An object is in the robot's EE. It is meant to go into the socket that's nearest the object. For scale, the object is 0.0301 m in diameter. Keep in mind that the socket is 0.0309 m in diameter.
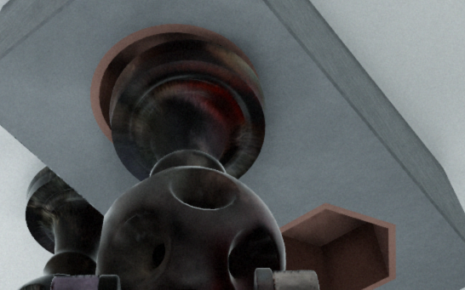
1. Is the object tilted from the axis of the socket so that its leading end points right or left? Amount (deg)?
left, 1°

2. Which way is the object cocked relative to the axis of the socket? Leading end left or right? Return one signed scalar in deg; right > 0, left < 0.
-1

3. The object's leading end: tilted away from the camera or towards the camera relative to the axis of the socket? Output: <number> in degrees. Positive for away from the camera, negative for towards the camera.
7

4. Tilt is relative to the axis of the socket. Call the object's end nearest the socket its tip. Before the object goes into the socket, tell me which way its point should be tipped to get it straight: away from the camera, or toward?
Toward

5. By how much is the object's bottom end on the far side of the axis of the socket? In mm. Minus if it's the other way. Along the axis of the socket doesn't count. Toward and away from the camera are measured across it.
-0.7
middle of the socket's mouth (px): (175, 100)
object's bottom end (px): (187, 109)
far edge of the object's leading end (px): (185, 174)
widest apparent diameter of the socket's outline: 153 px
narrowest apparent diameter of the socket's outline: 128 px
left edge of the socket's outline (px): (99, 98)
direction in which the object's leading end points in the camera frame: [0.03, -0.42, 0.91]
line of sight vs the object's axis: 27°
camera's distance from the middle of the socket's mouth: 14.2 cm
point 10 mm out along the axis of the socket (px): (174, 129)
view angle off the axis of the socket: 33°
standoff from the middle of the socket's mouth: 4.2 mm
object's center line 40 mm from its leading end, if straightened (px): (185, 260)
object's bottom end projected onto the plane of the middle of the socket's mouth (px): (187, 97)
